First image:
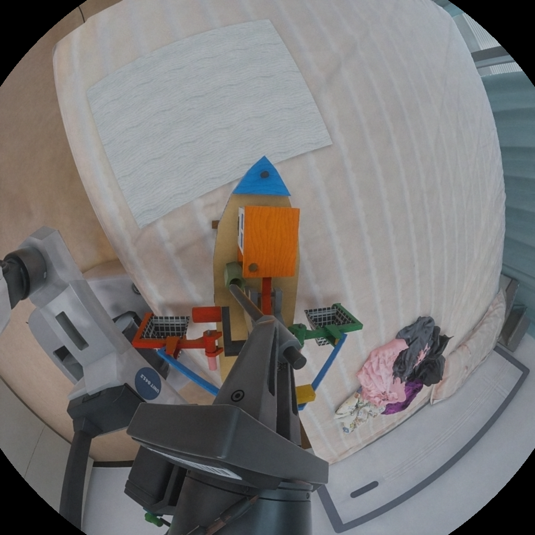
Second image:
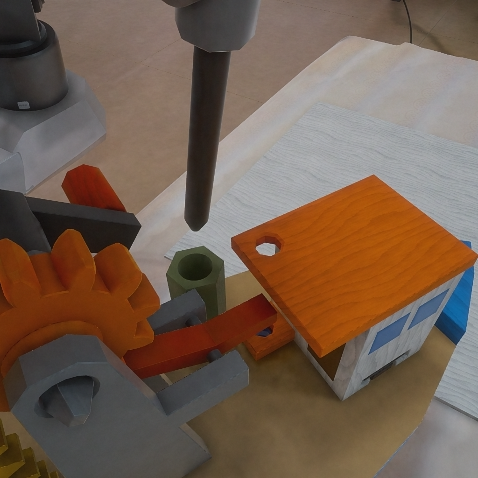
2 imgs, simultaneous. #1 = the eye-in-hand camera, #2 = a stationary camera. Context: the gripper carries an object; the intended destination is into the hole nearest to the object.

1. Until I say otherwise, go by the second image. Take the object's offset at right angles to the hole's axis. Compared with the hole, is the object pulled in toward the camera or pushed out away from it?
Pushed out
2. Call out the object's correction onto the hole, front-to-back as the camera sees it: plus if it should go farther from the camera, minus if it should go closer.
-6.7 mm
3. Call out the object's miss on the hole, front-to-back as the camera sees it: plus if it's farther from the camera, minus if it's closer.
+6.7 mm
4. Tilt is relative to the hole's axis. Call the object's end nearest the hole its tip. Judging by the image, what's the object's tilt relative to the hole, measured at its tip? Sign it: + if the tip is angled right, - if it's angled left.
-7°
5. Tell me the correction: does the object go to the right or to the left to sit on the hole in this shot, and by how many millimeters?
To the left, 1.8 millimeters
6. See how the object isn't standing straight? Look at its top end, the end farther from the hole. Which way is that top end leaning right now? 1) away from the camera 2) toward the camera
2
